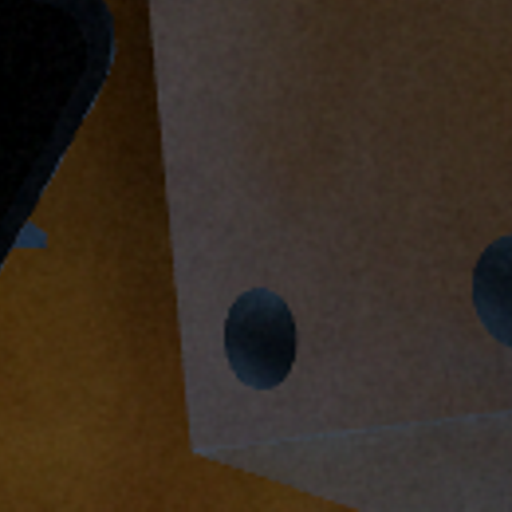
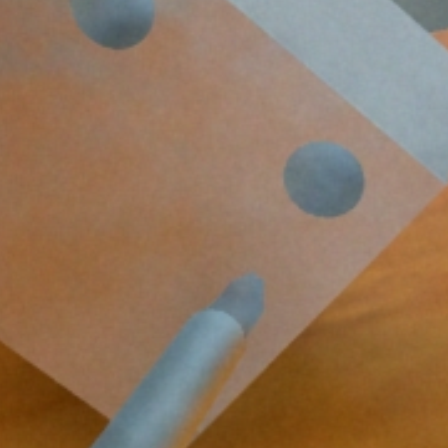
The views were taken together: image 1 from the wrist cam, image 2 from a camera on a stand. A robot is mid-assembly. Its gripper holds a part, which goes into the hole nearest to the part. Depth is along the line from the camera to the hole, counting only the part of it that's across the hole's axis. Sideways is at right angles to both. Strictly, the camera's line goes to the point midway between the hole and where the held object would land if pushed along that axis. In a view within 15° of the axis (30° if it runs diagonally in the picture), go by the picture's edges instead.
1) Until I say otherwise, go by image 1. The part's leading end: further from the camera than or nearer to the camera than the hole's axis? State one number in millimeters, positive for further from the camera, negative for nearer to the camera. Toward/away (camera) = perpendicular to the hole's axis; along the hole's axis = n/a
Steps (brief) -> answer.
Image 1: leading end at (42, 242), hole at (259, 338)
Image 2: leading end at (255, 279), hole at (323, 180)
Let g be the gap along the axis, d the offset away from image 1's camera, and s the offset downward in image 1
s ≈ -1.8 mm
In image 1 it looks 18.6 mm out along the axis: 0.77 g + 0.64 d = 18.6
In image 2 it looks -2.4 mm across the axis (right is positive): 0.77 d + 0.64 s = -2.4
Solving: g = 25.5 mm, d = -1.6 mm
So: -1.6
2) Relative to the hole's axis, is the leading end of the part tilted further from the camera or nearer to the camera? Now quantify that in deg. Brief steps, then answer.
If it were straight, the part would be seen about 55° from end-on
It's seen about 49° from end-on
Its tail end leans 55 - 49 = 6° nearer to the camera, so its leading end points further from the camera
So: 6° further
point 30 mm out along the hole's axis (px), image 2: (270, 309)
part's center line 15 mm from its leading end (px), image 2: (207, 349)
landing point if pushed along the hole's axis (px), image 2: (303, 174)
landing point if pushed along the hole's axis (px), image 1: (275, 324)
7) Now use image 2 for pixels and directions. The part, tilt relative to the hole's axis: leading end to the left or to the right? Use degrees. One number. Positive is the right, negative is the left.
5
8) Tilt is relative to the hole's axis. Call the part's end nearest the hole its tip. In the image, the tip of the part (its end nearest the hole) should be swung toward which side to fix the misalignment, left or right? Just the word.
left
